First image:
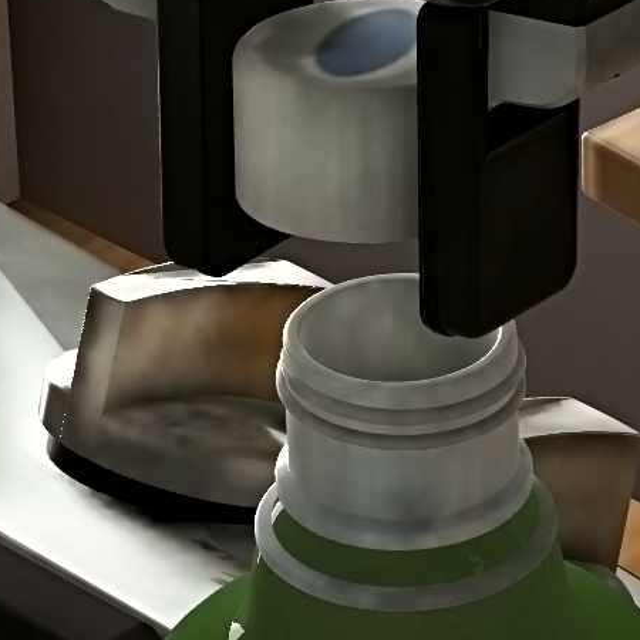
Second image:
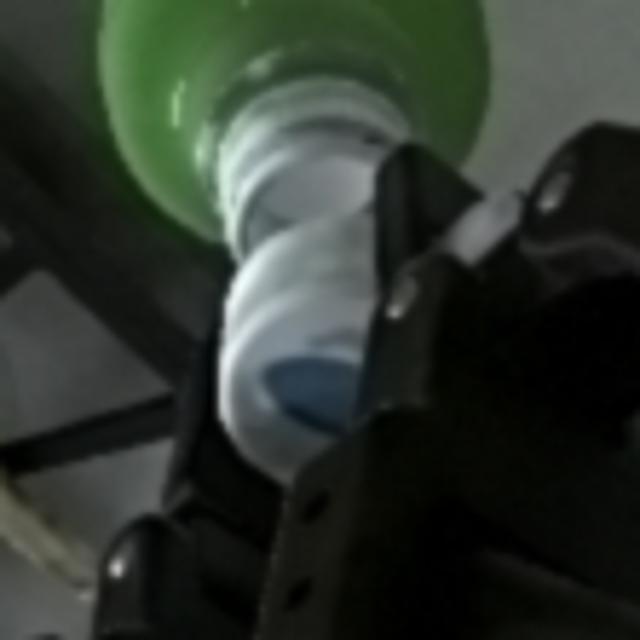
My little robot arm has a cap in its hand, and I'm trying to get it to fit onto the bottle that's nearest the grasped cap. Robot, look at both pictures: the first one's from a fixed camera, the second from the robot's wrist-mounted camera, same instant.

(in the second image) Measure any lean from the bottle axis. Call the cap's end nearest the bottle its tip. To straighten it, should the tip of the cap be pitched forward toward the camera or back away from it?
The tip should be pitched forward toward the camera.
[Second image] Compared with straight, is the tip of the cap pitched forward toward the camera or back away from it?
The tip is pitched back away from the camera.
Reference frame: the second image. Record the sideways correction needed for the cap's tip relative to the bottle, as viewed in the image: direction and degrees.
Left, 6°
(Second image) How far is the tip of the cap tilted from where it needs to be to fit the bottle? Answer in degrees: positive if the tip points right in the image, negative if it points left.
+6°
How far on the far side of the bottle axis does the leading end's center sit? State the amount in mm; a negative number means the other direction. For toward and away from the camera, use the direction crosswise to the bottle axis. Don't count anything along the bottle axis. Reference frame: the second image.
2.4
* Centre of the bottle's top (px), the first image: [399, 328]
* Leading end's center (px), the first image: [374, 188]
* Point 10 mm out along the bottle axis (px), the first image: [397, 249]
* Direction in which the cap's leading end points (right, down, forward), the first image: [0.03, 0.93, 0.37]
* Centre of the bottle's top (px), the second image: [331, 235]
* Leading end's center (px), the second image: [349, 322]
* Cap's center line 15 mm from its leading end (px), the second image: [350, 392]
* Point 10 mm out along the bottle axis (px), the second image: [340, 273]
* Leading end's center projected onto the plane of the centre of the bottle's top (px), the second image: [333, 251]
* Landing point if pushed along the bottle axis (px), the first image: [378, 331]
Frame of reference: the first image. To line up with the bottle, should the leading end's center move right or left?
Right
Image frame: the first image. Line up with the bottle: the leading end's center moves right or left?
Right
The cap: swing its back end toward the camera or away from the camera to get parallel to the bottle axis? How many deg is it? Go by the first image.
Toward, 7°
